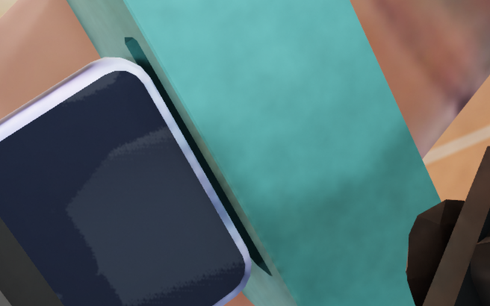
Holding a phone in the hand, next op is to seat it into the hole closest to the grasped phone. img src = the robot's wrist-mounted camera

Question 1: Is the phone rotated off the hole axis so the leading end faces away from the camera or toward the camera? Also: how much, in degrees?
0.7° toward
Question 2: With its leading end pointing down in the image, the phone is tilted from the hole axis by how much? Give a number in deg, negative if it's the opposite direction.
0.3
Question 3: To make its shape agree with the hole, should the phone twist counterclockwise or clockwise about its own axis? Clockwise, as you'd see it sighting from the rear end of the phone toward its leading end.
Counterclockwise
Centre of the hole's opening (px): (199, 160)
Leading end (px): (196, 164)
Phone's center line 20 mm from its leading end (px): (135, 205)
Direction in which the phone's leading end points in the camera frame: [0.83, -0.54, 0.15]
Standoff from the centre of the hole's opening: 1.2 mm
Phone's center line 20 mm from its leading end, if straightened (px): (135, 206)
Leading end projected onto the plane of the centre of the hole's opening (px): (200, 161)
